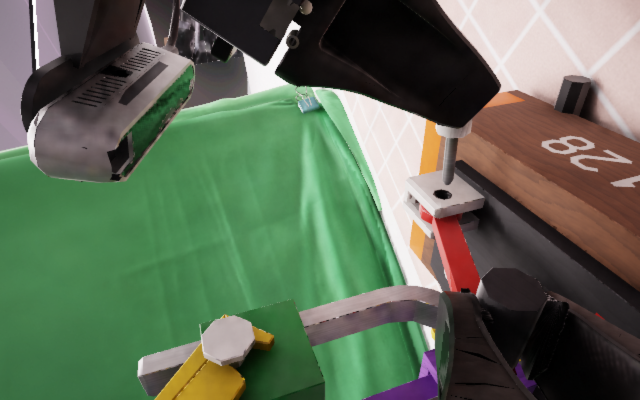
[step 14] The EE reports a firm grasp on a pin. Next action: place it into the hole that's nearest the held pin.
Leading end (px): (447, 183)
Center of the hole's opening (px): (442, 194)
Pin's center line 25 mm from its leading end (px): (452, 133)
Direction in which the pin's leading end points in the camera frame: [0.10, 0.81, 0.57]
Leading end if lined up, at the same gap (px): (443, 187)
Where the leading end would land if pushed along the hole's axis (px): (445, 191)
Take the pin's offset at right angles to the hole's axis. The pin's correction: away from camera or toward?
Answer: Toward the camera.
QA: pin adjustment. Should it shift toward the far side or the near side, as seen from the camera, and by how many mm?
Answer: Near side, 3.2 mm
